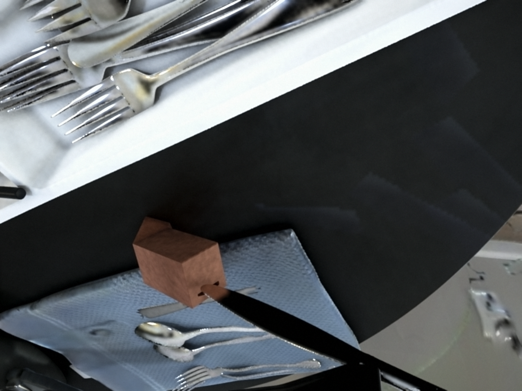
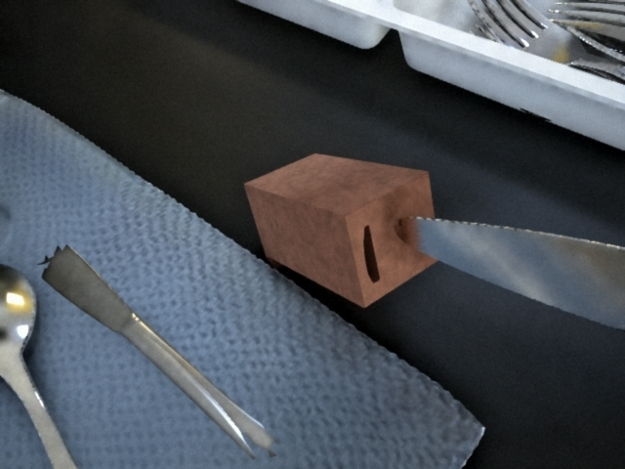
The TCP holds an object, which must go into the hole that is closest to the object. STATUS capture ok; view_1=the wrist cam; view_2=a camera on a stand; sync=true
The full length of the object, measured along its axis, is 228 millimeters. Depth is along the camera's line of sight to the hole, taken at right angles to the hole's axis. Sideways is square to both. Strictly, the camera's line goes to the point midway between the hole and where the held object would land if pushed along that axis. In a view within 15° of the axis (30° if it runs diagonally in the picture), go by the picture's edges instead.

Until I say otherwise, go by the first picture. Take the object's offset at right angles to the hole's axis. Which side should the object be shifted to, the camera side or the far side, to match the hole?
The far side, 10.2 mm.
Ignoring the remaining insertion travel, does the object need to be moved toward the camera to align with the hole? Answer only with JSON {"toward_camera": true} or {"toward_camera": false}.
{"toward_camera": false}
